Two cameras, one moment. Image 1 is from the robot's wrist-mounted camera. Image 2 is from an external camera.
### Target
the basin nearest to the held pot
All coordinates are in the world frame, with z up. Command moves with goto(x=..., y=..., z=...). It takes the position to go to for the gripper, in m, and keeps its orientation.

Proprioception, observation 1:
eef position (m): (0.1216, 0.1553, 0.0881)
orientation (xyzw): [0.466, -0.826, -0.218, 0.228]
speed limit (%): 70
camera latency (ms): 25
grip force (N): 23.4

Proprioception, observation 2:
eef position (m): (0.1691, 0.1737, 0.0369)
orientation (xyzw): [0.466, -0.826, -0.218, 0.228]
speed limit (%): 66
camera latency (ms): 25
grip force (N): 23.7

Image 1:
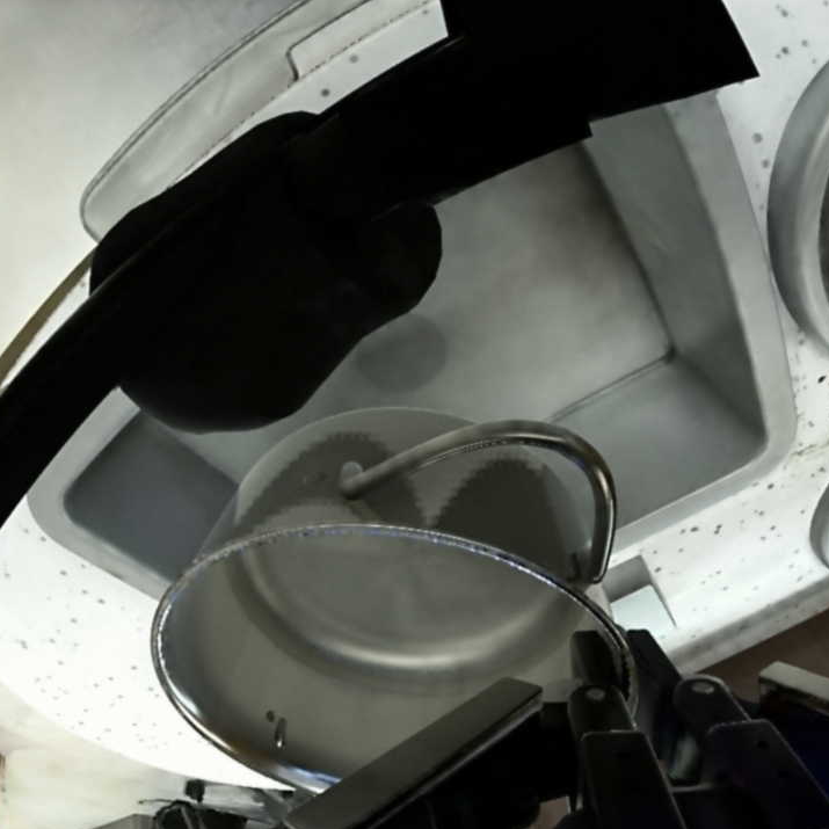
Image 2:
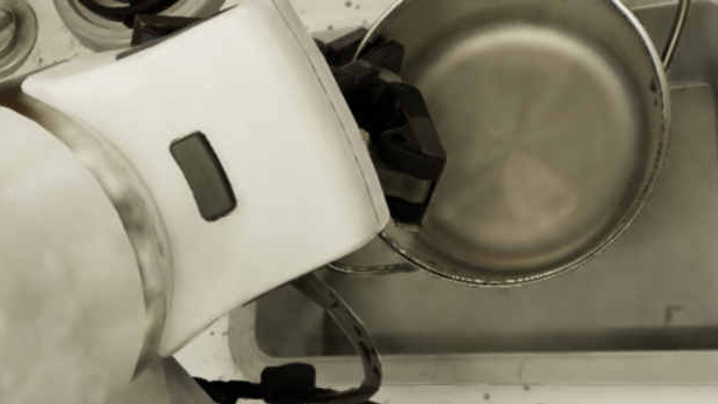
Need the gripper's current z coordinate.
0.0369 m
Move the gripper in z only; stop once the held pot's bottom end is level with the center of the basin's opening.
goto(x=0.1691, y=0.1737, z=0.0152)
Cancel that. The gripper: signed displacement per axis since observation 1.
(0.0475, 0.0184, -0.0512)
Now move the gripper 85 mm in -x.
goto(x=0.0841, y=0.1737, z=0.0369)
